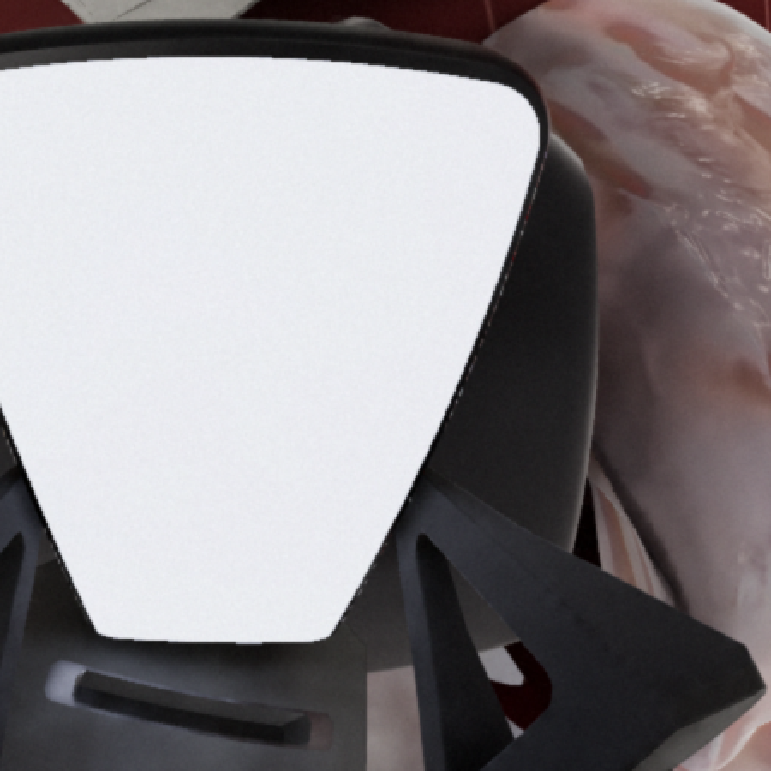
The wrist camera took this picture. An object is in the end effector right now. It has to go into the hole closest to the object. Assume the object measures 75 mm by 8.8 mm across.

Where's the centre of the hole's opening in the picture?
(198,713)
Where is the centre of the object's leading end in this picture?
(213,632)
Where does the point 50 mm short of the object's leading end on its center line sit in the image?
(216,563)
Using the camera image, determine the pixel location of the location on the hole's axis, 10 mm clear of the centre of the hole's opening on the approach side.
(208,706)
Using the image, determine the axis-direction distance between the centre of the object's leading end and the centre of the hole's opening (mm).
10 mm
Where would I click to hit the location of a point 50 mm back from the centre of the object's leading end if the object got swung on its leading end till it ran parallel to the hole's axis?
(278,562)
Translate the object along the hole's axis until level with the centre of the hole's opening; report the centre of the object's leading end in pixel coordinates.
(203,642)
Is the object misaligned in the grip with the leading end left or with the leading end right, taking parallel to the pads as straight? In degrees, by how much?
right, 1°
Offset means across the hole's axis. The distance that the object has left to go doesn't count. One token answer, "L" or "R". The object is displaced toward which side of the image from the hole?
R
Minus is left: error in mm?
2 mm
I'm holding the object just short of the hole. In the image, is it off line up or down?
up
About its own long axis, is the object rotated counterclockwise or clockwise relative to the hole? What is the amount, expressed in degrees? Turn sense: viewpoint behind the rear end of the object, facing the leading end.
counterclockwise, 6°
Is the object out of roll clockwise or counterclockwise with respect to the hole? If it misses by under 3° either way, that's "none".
counterclockwise
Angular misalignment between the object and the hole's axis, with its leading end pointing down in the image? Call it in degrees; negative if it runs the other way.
-1
